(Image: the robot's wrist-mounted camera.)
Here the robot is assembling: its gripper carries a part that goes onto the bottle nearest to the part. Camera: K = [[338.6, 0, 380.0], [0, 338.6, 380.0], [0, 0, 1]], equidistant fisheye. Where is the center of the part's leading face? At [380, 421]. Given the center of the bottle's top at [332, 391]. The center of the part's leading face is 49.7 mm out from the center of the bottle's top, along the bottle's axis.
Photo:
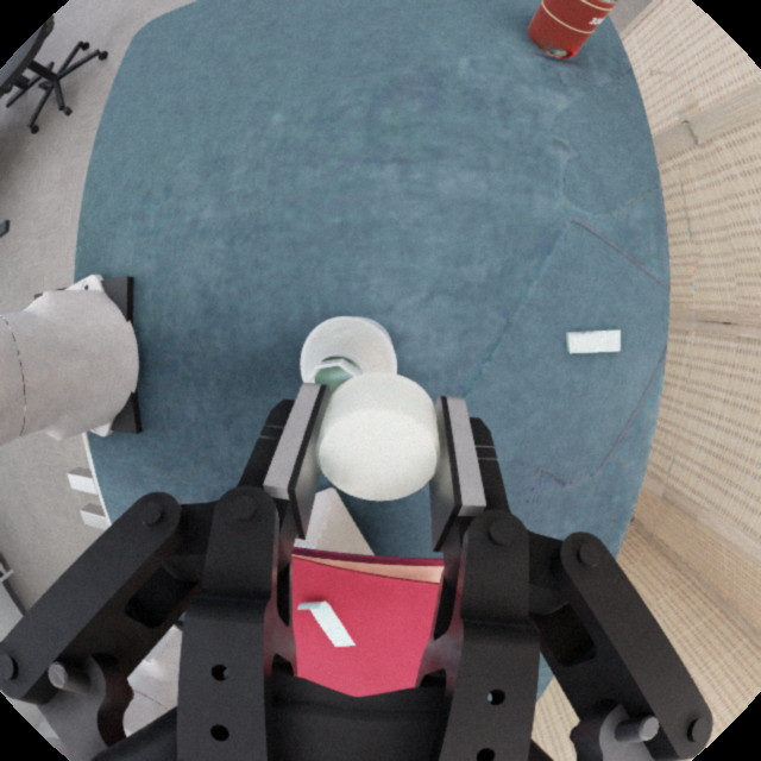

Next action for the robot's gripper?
Tilt the part's tail end 18° toward the top of the picture, pivoting on its leading end. Shift the part 21 mm to the left and 2 mm toward the bottom of the picture. Then push it straight on.
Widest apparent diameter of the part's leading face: 111 px
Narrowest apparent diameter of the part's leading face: 91 px
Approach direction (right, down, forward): [0.01, -0.18, 0.98]
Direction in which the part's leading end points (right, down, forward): [0.04, -0.48, 0.88]
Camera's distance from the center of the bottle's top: 14.6 cm
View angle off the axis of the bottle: 15°
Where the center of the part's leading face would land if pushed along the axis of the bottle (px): [381, 386]
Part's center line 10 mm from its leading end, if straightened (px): [379, 433]
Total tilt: 18°
